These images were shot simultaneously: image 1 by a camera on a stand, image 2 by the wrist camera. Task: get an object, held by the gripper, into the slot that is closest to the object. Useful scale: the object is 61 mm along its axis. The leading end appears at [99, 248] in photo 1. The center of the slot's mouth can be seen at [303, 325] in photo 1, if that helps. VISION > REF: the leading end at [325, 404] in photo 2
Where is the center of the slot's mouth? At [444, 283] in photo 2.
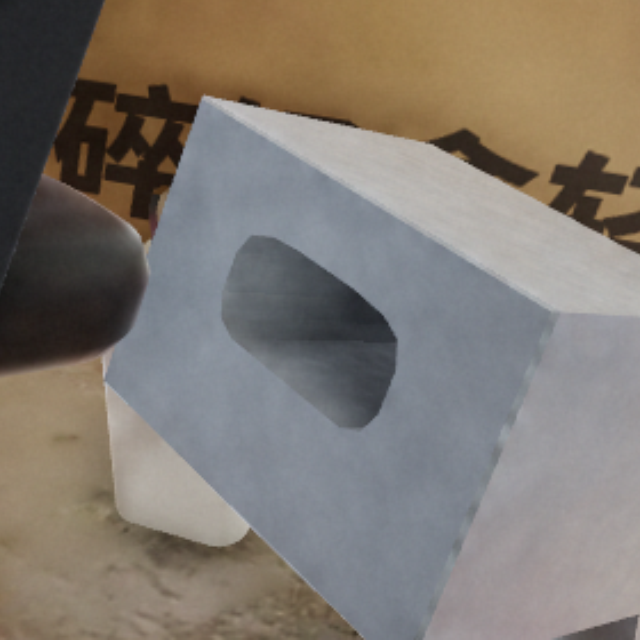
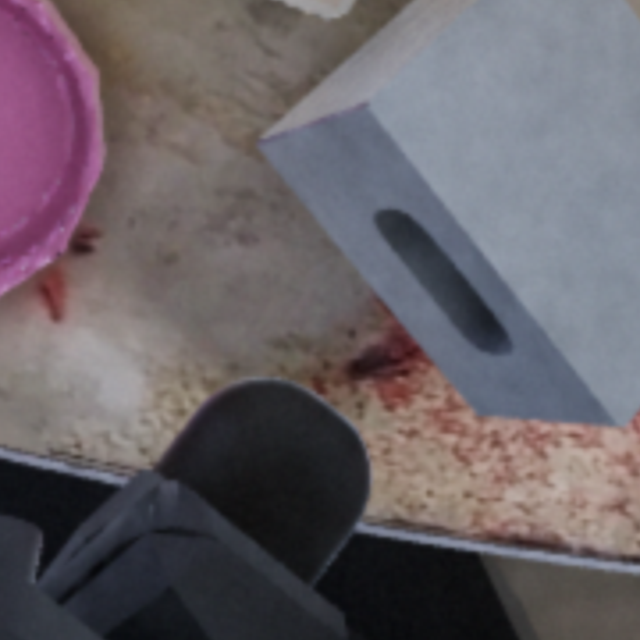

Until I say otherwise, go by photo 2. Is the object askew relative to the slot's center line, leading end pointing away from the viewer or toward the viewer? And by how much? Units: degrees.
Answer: 6 deg toward
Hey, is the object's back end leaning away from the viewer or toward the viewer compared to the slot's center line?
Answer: Away
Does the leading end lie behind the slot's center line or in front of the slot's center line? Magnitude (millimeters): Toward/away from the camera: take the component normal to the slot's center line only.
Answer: 7.0 mm in front
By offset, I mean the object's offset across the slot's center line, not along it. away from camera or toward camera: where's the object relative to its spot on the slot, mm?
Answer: toward camera, 7.0 mm
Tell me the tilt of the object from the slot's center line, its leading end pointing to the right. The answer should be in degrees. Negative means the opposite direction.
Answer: -8
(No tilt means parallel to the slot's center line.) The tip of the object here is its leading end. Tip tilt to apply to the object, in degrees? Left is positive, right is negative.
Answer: -8°
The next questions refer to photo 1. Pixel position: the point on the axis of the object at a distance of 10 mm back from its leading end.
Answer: [18, 253]
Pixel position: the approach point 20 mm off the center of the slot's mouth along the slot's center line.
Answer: [168, 320]
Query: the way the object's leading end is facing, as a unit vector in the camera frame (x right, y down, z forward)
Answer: [0.57, 0.00, 0.82]
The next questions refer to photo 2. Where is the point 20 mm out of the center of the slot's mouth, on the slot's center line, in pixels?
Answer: [360, 370]
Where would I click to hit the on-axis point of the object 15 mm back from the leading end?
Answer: [264, 487]
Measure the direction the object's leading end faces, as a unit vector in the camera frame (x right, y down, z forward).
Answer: [0.58, -0.73, 0.37]
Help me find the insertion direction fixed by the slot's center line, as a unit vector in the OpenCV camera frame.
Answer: [0.67, -0.59, 0.44]
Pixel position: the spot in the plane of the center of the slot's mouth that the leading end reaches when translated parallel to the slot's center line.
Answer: [456, 270]
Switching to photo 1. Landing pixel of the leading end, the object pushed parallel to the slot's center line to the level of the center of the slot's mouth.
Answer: [309, 267]
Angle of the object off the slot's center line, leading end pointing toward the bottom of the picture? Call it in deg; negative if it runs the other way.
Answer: -7
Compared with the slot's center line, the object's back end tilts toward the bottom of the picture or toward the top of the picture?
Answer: Down
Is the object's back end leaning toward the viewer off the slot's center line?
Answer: Yes
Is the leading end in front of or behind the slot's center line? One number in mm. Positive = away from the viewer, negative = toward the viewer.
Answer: -0.3
